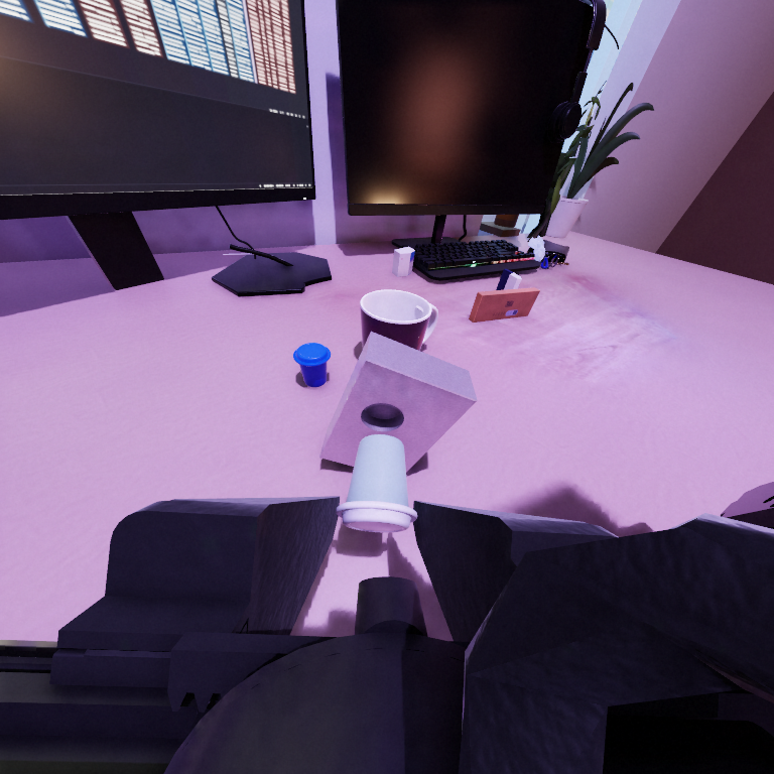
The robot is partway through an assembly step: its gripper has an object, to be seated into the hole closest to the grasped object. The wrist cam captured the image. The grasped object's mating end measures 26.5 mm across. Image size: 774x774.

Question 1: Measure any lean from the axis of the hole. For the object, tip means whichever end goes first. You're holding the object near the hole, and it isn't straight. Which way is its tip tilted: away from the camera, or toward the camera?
toward
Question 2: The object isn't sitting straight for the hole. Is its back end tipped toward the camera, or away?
Away
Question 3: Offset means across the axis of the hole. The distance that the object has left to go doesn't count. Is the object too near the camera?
Yes
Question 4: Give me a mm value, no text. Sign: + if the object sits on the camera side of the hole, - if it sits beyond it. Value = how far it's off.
4
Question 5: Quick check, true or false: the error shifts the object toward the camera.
True
